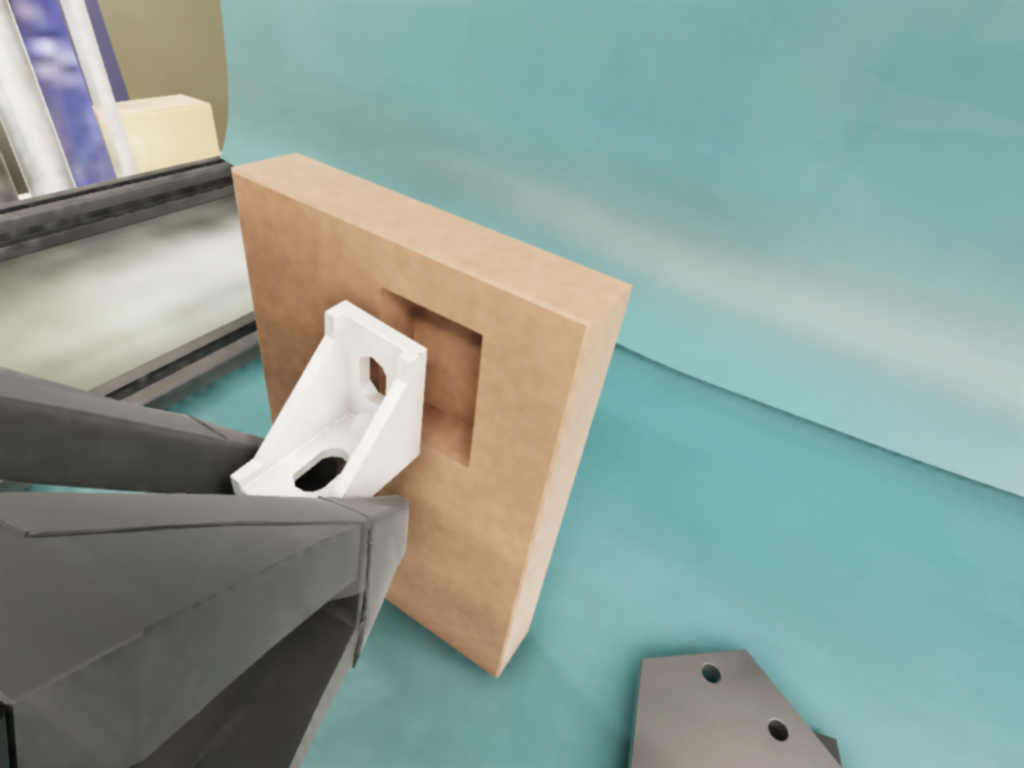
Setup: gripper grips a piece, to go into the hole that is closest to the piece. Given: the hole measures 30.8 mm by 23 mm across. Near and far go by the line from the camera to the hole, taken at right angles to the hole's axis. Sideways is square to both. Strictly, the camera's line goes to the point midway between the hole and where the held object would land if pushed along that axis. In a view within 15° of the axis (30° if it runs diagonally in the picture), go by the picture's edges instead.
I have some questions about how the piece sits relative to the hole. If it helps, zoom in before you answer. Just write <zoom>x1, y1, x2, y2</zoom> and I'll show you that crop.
<zoom>230, 170, 620, 560</zoom>
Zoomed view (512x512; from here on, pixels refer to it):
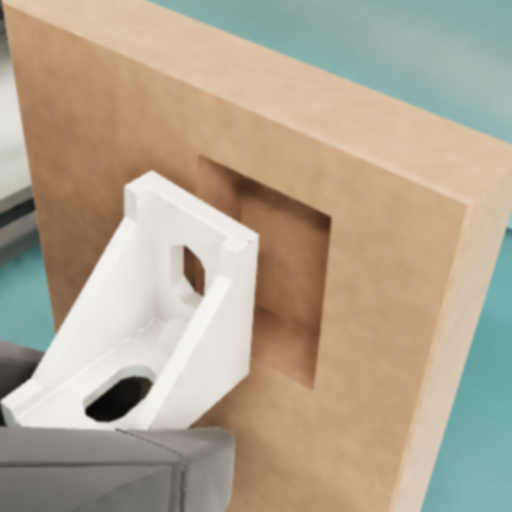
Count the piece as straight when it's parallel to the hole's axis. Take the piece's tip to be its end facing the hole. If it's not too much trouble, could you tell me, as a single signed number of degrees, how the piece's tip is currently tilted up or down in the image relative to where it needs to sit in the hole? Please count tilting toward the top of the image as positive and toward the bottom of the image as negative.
+2°
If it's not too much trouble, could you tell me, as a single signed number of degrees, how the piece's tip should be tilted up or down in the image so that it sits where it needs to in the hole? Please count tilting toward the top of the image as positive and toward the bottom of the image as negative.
-2°
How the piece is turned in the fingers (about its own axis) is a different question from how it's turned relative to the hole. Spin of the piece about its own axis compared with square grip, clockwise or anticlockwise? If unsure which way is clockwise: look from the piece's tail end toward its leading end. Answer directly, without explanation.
Clockwise
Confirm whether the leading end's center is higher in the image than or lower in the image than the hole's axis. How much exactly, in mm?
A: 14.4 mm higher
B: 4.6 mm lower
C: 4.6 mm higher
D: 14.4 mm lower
C
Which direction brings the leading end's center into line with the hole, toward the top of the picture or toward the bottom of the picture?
Down
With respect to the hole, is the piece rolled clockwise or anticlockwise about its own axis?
Clockwise
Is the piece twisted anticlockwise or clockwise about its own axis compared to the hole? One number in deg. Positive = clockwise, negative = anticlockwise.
5
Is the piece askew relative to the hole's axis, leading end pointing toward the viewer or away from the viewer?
Toward
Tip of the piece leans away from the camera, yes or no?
No
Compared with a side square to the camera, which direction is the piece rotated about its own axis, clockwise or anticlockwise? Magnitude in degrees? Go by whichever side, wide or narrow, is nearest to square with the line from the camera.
Anticlockwise, 34°
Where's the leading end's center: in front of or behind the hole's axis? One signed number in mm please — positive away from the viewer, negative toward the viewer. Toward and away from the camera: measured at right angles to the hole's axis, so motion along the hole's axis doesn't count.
6.2
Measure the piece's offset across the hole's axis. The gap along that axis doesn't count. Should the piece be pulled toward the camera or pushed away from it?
pulled
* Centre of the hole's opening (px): x=256, y=277
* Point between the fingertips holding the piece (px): x=164, y=427
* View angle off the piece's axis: 57°
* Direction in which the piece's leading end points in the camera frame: [0.53, -0.51, 0.68]
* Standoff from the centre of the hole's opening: 3.1 mm
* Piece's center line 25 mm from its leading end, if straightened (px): x=57, y=374
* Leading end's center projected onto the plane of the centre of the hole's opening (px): x=215, y=267
